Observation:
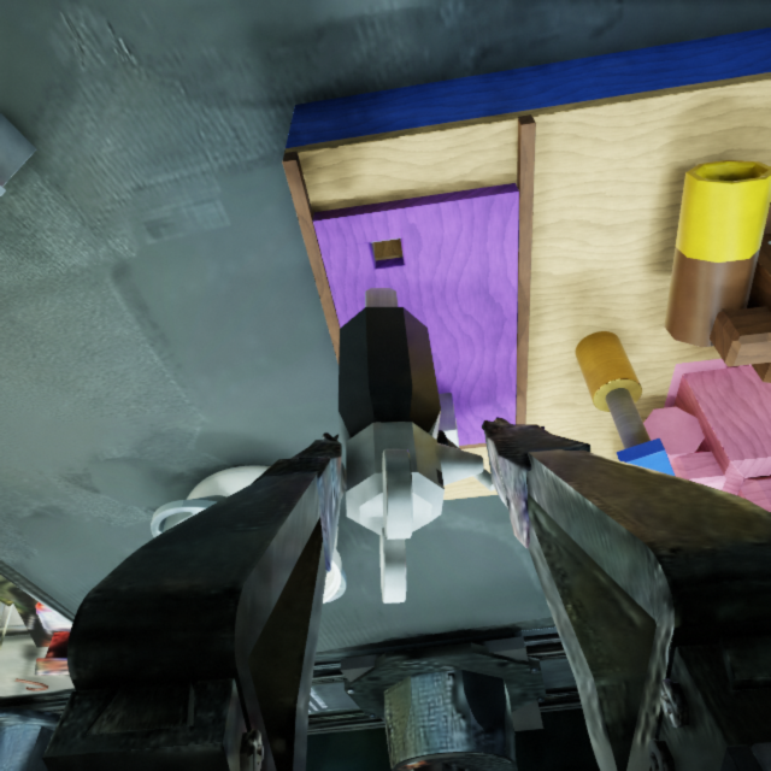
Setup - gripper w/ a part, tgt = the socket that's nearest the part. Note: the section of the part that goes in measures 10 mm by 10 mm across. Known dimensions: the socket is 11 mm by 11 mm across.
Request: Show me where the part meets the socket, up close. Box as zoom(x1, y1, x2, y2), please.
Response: zoom(280, 210, 490, 420)
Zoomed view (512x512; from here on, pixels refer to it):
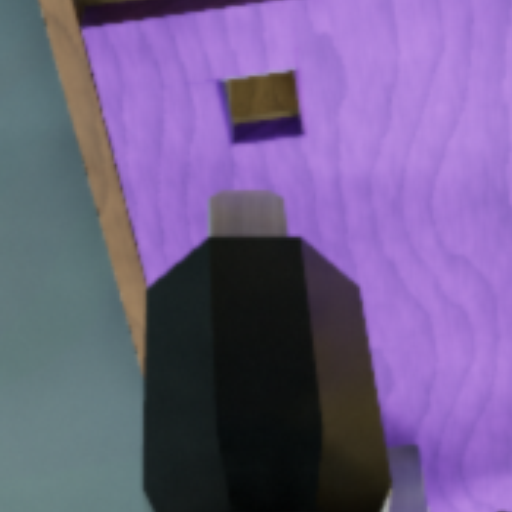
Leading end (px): (244, 211)
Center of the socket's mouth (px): (262, 109)
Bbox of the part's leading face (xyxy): [214, 186, 275, 236]
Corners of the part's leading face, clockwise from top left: (214, 186), (275, 186), (273, 236), (214, 236)
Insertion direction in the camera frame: [-0.02, -0.71, 0.71]
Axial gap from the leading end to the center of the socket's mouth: 32.5 mm
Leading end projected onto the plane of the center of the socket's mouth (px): (240, 82)

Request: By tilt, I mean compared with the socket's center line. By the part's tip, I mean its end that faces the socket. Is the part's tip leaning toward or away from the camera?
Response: It's leaning away from the camera.

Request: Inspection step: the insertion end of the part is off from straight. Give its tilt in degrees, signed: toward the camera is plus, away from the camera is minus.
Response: -2°

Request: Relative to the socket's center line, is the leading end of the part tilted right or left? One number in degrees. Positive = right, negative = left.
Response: -1

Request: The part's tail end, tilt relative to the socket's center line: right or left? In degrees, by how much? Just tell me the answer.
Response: 1° right

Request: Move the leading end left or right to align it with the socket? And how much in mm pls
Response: 3.2 mm right

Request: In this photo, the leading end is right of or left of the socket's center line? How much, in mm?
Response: 3.2 mm left

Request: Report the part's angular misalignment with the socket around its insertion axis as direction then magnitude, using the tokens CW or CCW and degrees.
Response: CW 10

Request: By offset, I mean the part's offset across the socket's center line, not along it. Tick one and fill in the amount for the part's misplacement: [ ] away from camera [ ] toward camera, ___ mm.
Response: Toward camera, 4.8 mm

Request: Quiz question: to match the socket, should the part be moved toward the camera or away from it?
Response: Away from it
